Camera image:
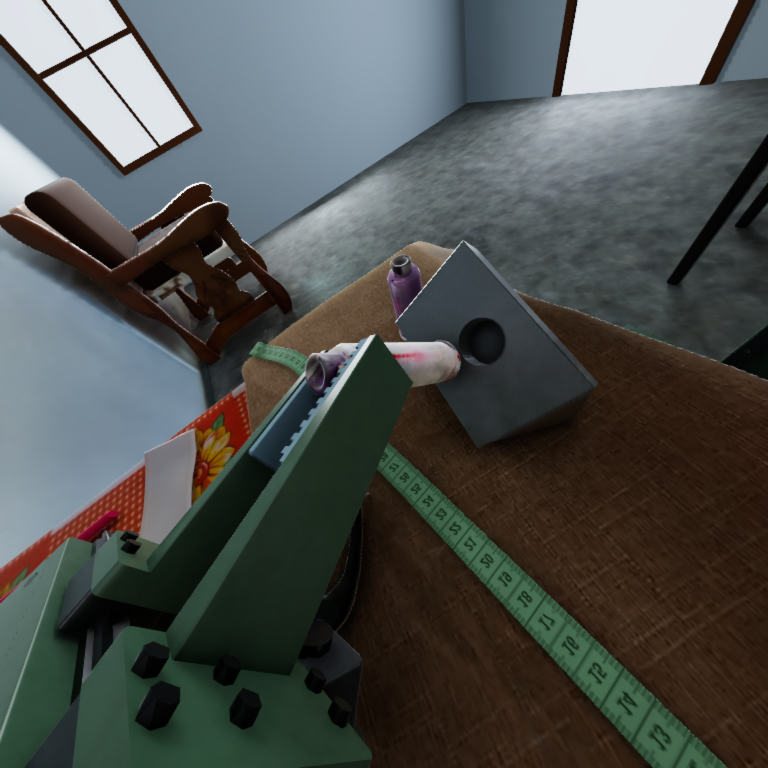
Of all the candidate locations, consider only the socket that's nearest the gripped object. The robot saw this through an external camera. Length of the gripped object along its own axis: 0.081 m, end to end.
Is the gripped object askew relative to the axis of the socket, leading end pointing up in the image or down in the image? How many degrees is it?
down, 1°
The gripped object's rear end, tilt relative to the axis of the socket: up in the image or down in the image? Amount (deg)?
up, 1°
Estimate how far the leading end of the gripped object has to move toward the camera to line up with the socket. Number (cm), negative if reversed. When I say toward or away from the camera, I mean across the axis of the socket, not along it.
1.74
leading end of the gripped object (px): [441, 362]
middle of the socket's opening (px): [480, 341]
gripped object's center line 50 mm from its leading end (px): [379, 365]
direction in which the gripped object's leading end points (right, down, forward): [0.68, -0.09, 0.73]
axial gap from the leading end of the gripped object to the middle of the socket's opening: 1.10 cm
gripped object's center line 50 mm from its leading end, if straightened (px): [379, 367]
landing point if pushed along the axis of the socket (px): [451, 361]
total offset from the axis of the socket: 2.01 cm
